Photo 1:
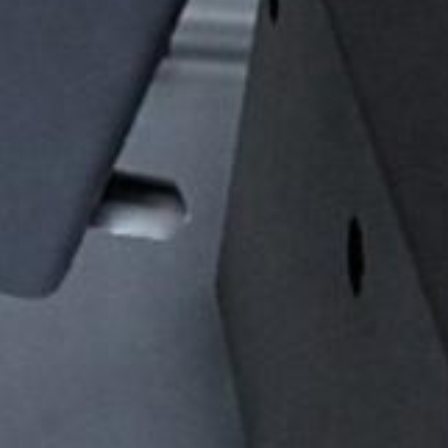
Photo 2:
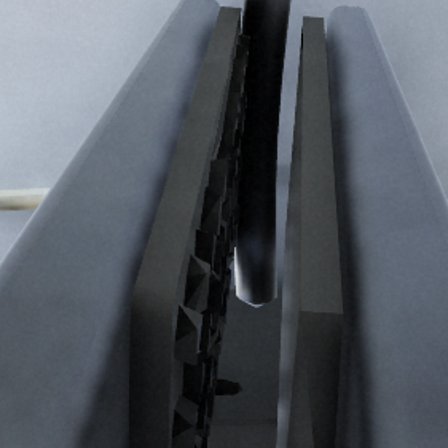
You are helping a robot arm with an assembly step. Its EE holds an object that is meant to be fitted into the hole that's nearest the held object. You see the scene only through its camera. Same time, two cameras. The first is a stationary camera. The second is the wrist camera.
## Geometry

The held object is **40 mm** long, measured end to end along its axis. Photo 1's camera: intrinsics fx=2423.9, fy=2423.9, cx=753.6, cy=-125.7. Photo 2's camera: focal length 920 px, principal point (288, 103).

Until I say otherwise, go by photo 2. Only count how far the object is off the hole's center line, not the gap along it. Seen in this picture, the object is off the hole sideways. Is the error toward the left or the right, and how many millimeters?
Toward the right, 4 mm
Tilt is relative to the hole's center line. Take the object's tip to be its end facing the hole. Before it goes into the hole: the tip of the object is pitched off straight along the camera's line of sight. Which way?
Away from the lens
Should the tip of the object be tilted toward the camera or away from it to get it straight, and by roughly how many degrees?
Toward the camera, 10°
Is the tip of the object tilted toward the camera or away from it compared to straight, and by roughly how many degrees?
Away from the camera, 10°
